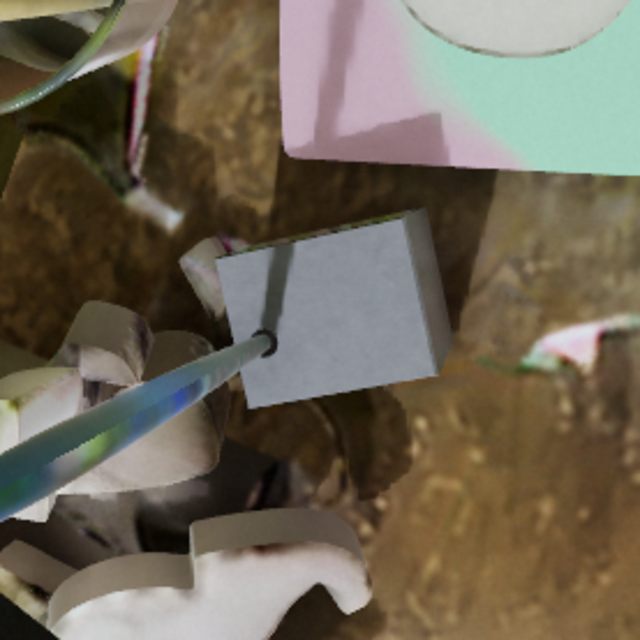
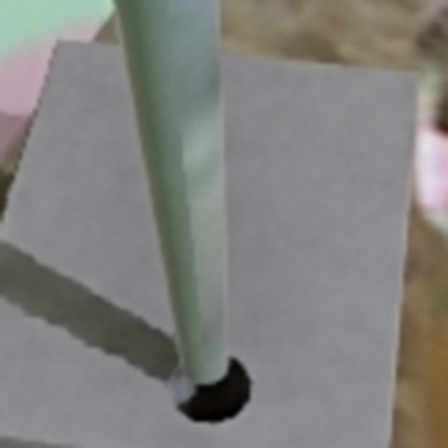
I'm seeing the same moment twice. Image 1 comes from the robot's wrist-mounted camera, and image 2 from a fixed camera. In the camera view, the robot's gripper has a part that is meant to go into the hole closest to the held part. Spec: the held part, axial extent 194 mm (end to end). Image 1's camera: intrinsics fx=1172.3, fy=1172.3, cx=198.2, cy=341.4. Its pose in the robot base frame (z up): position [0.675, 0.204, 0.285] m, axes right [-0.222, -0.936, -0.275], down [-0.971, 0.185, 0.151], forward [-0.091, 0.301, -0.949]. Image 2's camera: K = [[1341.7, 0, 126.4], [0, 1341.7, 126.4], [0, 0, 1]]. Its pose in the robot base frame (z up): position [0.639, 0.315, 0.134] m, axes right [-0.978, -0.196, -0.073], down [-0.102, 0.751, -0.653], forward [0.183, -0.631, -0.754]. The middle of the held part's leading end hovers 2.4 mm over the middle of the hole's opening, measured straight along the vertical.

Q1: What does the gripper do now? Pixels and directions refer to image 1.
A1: It's lined up and straight, so guide it straight in.

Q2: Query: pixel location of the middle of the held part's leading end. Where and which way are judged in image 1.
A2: (263, 342)

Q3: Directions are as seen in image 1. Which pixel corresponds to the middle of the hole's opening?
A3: (263, 343)

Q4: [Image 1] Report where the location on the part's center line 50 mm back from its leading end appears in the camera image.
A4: (197, 382)

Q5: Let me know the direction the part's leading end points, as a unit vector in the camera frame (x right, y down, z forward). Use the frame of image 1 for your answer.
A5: [0.27, -0.13, 0.95]

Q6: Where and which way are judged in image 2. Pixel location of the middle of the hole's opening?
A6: (209, 386)

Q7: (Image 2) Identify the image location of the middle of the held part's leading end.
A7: (204, 363)

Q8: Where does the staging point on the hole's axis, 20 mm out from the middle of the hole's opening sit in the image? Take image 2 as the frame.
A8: (201, 224)

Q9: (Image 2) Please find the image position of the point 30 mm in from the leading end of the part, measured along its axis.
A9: (179, 82)

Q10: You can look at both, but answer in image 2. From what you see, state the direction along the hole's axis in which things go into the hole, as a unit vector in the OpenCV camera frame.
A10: [0.07, 0.65, 0.75]

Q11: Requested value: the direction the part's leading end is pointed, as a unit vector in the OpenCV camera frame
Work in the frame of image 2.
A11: [0.09, 0.66, 0.75]

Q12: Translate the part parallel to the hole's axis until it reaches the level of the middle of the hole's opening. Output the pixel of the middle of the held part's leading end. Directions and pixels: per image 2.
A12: (205, 380)

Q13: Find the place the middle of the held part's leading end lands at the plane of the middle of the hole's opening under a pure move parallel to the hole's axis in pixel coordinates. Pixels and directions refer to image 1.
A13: (265, 341)

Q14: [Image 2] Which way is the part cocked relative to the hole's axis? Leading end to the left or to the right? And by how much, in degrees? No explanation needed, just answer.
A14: Right, 1°

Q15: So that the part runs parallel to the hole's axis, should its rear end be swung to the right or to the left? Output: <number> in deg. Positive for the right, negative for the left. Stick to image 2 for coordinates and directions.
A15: +1
